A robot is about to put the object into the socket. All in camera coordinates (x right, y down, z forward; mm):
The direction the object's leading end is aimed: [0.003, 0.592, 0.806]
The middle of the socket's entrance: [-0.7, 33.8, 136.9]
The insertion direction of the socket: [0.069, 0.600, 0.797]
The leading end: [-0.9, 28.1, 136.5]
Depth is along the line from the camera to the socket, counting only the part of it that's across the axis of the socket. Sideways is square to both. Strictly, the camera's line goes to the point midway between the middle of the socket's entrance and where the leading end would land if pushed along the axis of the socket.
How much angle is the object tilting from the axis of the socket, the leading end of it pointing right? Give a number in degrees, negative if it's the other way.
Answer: -4
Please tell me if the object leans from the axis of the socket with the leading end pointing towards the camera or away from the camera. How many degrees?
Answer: 1° away
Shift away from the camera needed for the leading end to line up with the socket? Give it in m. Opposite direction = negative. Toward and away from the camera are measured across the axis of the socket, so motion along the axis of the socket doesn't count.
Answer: -0.004
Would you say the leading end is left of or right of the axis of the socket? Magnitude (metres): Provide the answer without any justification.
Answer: 0.001 m right
